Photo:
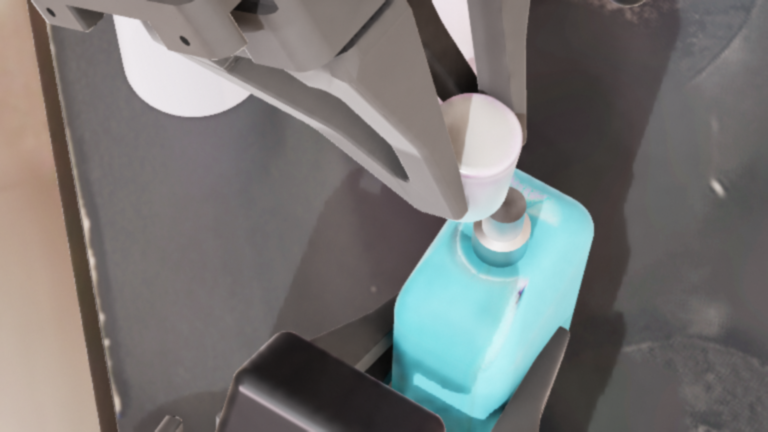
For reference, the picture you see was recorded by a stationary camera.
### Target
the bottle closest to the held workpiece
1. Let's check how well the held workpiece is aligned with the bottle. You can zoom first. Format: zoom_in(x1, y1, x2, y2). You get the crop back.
zoom_in(360, 70, 580, 290)
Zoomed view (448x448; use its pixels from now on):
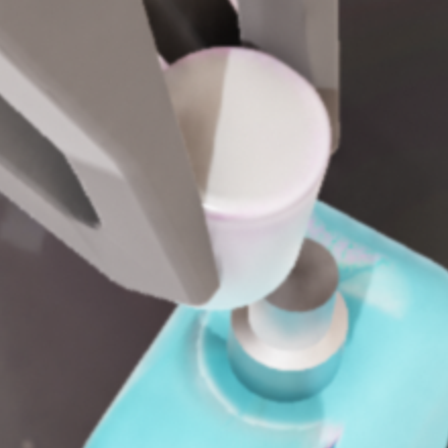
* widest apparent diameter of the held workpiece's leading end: 185 px
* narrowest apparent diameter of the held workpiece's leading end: 165 px
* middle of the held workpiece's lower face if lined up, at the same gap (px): (301, 238)
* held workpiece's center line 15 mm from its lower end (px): (225, 166)
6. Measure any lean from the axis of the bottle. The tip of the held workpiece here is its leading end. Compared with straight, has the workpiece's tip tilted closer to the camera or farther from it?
Farther from the camera.
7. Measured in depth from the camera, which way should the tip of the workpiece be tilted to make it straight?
Toward the camera
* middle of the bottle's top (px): (296, 274)
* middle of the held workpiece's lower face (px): (209, 225)
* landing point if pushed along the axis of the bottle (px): (206, 261)
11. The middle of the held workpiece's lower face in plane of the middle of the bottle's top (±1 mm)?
no
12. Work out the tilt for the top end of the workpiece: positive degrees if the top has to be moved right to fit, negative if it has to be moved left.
-4.3°
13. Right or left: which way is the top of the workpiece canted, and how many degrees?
Right, 4.3 degrees
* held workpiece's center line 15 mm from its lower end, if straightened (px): (216, 162)
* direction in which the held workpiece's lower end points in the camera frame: [-0.08, 0.41, 0.91]
